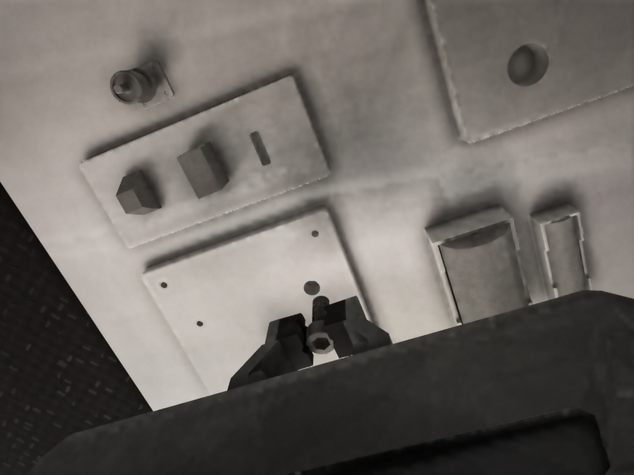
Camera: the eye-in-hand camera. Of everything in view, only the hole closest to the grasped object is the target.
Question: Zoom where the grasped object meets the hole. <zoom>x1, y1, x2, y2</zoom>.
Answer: <zoom>280, 220, 410, 350</zoom>
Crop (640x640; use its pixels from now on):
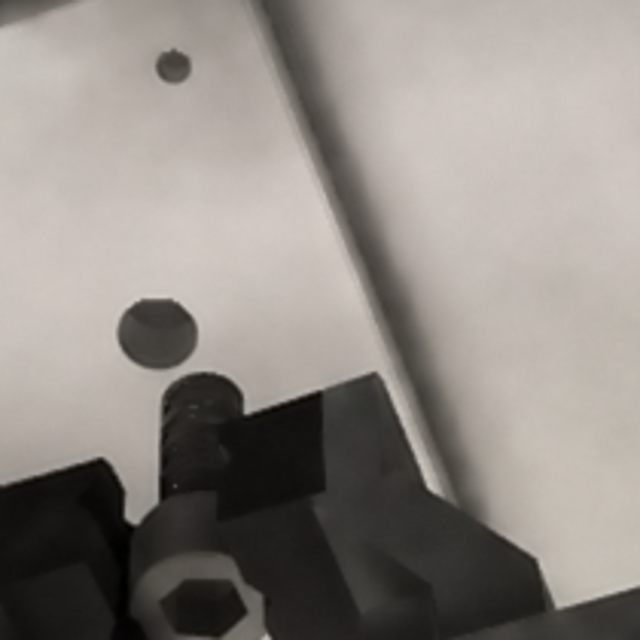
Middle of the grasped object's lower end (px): (202, 402)
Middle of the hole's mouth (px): (157, 334)
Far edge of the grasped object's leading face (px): (198, 435)
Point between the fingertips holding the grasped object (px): (194, 486)
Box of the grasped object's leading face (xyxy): [160, 368, 244, 435]
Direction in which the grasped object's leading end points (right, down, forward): [0.00, -0.49, 0.87]
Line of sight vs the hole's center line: 29 deg
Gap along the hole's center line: 27.5 mm
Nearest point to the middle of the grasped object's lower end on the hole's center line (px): (140, 469)
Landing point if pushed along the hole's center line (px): (212, 272)
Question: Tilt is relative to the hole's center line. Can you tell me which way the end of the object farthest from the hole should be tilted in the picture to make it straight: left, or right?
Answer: Left
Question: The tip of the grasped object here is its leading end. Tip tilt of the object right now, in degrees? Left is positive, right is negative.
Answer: +3°
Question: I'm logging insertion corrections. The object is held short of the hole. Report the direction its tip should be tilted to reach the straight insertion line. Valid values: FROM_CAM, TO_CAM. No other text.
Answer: FROM_CAM
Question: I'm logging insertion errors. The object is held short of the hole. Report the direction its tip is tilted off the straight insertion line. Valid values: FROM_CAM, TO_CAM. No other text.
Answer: TO_CAM
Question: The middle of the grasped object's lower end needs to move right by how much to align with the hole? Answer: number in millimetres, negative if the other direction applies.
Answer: -5.3
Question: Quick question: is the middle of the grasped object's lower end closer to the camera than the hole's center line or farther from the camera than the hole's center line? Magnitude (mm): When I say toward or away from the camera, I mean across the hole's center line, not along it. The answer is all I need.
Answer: 8.4 mm closer
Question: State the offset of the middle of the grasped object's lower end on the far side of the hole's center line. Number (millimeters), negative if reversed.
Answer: -8.4
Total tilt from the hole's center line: 8 deg
